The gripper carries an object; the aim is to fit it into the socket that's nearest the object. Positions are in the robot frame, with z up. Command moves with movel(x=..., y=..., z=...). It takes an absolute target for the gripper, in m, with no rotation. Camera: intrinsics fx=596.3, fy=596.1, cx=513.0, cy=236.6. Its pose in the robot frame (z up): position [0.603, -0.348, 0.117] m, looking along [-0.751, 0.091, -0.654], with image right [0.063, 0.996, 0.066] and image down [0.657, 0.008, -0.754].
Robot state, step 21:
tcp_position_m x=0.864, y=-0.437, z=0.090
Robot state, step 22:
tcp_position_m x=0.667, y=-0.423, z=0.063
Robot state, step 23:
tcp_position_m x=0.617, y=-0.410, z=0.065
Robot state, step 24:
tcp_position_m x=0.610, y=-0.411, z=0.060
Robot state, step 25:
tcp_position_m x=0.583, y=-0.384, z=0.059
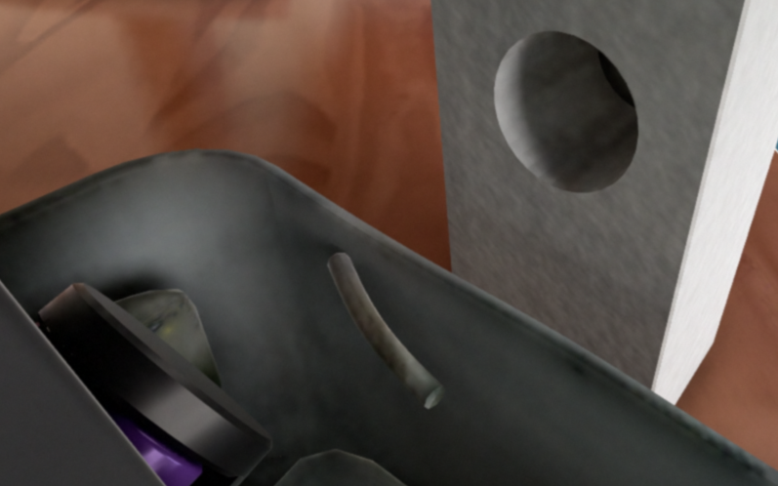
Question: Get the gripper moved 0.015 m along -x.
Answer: movel(x=0.568, y=-0.384, z=0.059)
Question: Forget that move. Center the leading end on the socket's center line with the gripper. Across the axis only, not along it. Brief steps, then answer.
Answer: Now at x=0.583, y=-0.384, z=0.059
Move by x=0.002, y=0.002, z=0.002
x: 0.583 + 0.002 = 0.585
y: -0.384 + 0.002 = -0.382
z: 0.059 + 0.002 = 0.061
So: movel(x=0.585, y=-0.382, z=0.061)
